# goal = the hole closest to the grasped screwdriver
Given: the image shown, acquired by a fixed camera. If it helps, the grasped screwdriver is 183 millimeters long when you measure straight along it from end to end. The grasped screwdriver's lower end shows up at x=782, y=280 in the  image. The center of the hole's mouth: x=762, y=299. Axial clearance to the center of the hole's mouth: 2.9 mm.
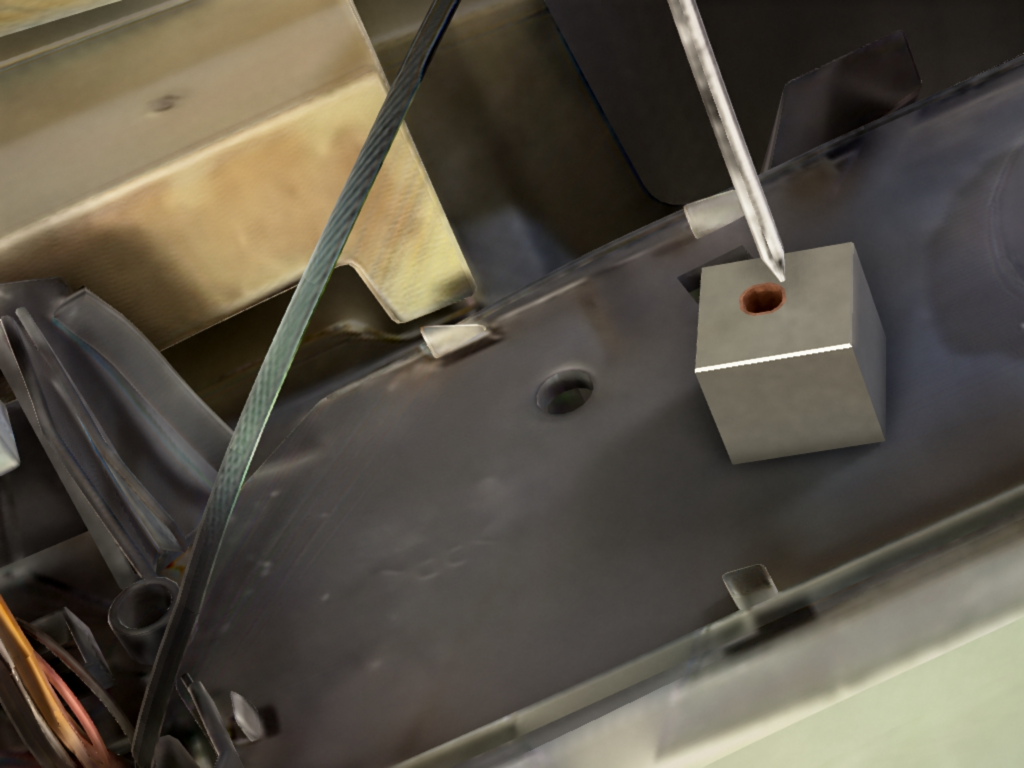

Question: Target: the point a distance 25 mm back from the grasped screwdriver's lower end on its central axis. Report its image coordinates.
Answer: x=737, y=161
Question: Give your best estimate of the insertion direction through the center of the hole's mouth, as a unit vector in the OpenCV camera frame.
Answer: [0.31, 0.67, 0.67]
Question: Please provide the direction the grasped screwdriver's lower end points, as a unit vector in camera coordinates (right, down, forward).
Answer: [0.35, 0.80, 0.48]
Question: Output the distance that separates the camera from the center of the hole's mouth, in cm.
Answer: 56.3 cm
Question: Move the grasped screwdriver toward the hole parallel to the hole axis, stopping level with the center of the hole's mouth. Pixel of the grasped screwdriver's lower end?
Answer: x=786, y=291
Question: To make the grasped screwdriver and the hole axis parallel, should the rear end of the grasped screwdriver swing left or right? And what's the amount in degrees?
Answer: 0°
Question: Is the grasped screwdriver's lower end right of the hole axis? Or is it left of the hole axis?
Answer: Right
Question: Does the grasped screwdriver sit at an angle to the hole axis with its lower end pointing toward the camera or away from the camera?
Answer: Toward
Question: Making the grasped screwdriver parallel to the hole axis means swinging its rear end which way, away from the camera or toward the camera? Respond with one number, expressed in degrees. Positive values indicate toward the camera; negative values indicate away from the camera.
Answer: 14
